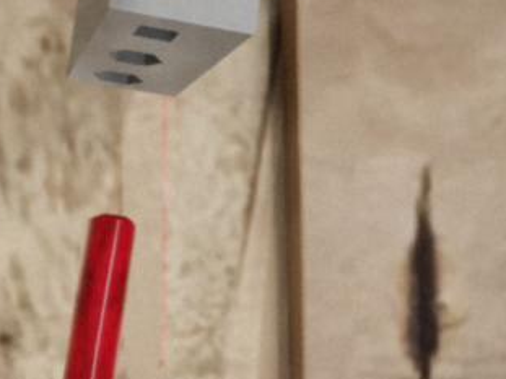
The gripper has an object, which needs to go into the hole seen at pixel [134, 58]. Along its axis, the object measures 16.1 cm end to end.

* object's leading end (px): [112, 217]
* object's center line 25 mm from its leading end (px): [93, 348]
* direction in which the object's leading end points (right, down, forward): [0.14, -0.96, 0.24]
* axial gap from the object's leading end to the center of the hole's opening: 34.2 mm
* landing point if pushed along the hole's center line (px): [136, 46]
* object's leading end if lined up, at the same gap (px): [112, 221]

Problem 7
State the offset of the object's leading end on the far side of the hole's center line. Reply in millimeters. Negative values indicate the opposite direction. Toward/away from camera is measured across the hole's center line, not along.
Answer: -9.5

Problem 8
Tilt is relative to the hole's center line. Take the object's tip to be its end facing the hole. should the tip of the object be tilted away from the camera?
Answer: no
